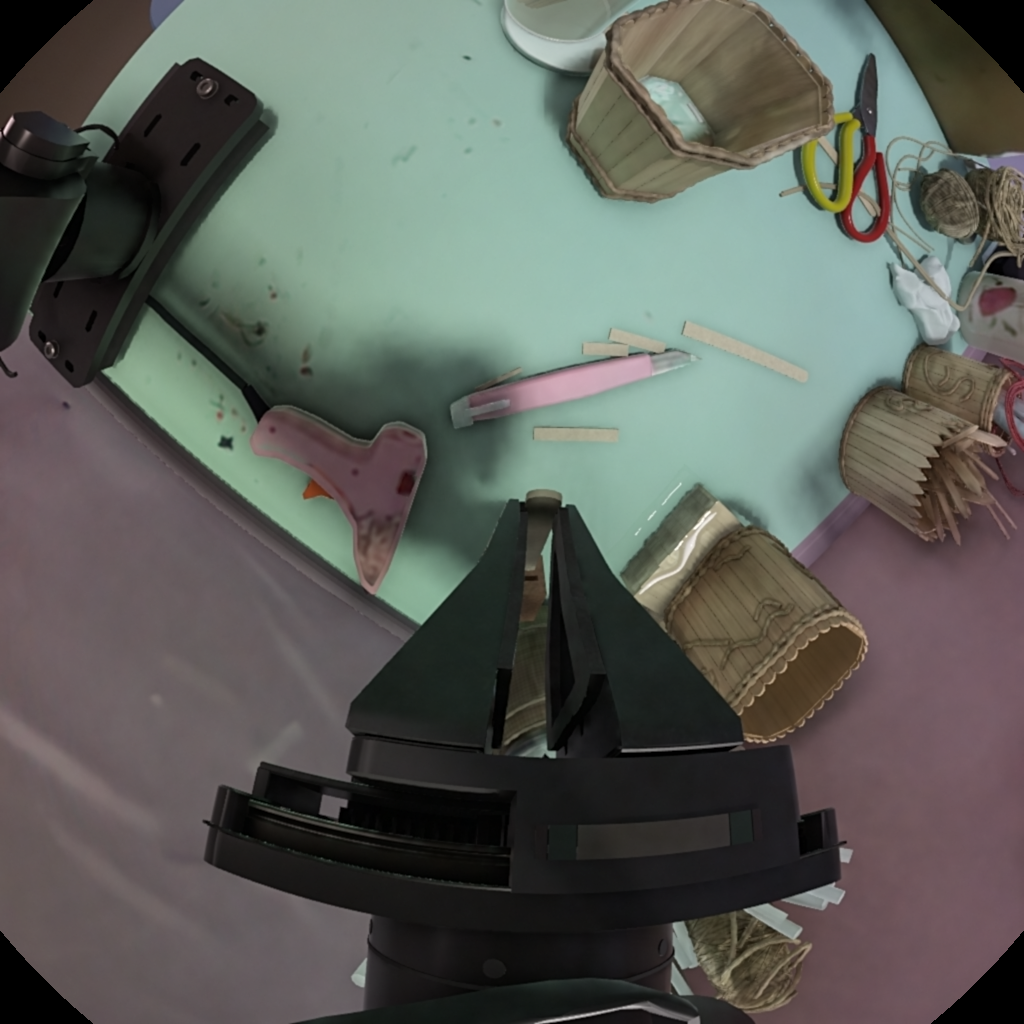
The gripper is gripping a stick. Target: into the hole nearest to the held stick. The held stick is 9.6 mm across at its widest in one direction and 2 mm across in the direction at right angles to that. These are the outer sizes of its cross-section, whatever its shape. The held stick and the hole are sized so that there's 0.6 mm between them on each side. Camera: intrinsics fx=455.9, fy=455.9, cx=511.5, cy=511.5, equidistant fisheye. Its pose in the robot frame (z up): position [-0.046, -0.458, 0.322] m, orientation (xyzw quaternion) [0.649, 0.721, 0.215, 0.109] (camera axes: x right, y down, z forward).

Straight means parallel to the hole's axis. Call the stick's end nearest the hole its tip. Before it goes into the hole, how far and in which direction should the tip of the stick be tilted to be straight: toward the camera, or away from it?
15° toward the camera
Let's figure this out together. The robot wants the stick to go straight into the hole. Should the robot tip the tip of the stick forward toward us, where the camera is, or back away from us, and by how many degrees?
Forward toward us, 15 degrees.
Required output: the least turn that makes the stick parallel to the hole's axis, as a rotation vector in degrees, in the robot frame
[-2, -14, -5]
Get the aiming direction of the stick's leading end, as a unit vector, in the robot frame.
[0.68, 0.16, -0.72]
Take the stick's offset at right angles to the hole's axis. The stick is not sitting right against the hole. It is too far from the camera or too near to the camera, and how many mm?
Too near to the camera, by 5.8 mm.
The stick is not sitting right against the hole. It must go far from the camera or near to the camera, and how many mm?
Far from the camera, by 5.8 mm.
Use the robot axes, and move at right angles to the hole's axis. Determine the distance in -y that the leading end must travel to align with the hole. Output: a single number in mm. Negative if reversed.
-5.5
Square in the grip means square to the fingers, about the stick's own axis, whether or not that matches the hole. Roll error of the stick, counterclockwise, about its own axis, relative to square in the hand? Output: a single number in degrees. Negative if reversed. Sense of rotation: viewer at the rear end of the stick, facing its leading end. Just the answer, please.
0
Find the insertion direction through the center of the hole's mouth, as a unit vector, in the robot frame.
[0.85, 0.06, -0.53]
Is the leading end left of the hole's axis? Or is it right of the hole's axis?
left
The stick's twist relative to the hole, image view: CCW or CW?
CW
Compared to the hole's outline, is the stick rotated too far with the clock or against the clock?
with
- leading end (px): (524, 568)
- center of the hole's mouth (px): (528, 578)
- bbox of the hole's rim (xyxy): [518, 575, 538, 581]
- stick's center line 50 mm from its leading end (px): (530, 546)
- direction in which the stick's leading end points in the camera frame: [-0.02, 0.29, 0.96]
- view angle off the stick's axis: 10°
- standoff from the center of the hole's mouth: 22.1 mm
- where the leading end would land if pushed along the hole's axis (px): (518, 585)
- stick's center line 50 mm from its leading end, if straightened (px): (541, 516)
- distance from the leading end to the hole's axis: 6.9 mm
